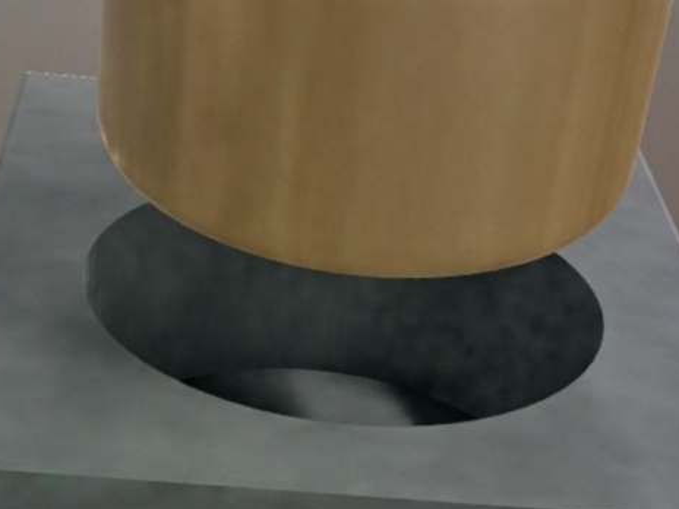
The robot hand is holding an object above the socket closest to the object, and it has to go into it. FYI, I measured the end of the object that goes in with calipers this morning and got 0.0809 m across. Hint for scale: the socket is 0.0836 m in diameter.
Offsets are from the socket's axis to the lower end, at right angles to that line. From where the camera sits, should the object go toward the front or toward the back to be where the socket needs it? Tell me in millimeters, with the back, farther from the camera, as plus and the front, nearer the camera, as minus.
+3.9 mm
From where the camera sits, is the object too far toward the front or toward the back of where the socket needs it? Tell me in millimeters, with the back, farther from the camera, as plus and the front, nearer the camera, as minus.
-3.9 mm
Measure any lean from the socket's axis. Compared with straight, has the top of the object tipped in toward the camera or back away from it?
It has tipped 6.4 degrees in toward the camera.
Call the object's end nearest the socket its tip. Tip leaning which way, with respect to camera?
Away from the camera.
